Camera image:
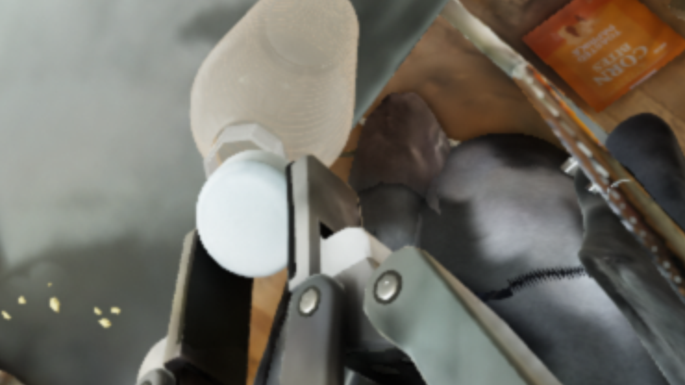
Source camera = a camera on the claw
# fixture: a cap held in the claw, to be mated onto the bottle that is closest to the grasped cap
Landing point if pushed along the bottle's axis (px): (266, 183)
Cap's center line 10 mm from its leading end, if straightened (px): (252, 223)
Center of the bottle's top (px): (242, 173)

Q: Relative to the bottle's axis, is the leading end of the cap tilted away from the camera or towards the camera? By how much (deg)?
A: Away, 11.0°

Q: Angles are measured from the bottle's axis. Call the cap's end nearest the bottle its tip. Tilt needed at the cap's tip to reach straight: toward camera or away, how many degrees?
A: Toward, 11.0°
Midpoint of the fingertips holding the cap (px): (269, 212)
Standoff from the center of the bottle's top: 10.9 mm
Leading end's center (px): (259, 203)
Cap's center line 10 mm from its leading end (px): (252, 216)
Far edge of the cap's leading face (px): (239, 252)
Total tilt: 11.7°
